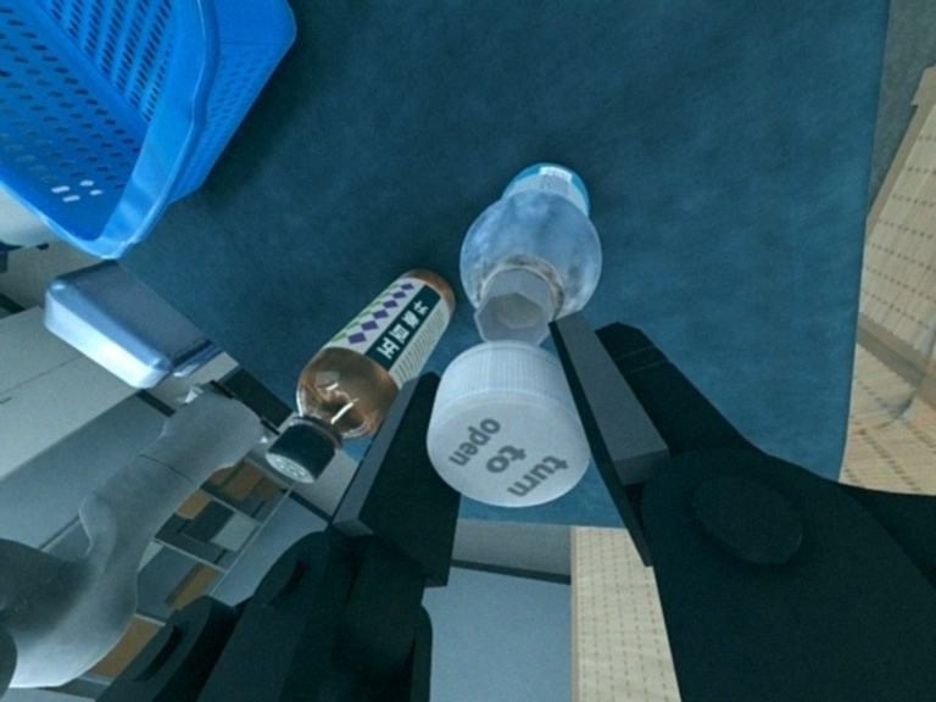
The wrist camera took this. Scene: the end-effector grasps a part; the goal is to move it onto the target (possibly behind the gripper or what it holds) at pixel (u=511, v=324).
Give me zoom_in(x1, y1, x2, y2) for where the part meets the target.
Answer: zoom_in(380, 240, 660, 520)
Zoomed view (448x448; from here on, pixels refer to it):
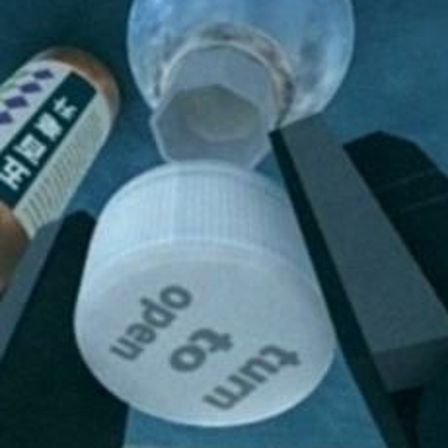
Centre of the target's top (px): (209, 134)
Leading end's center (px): (201, 255)
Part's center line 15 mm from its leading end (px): (199, 337)
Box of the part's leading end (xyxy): [95, 158, 315, 333]
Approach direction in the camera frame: [0.27, -0.61, 0.74]
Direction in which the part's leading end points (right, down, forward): [0.13, -0.48, 0.87]
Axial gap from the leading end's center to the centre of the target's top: 34 mm
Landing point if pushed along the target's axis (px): (229, 128)
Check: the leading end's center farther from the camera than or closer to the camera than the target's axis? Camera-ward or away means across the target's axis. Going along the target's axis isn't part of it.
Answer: Closer
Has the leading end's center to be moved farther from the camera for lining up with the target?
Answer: Yes
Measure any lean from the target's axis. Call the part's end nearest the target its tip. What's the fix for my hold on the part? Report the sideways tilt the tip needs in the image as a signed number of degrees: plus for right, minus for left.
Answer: 7°
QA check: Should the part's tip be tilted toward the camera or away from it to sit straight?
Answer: The tip should be tilted 11° toward the camera.
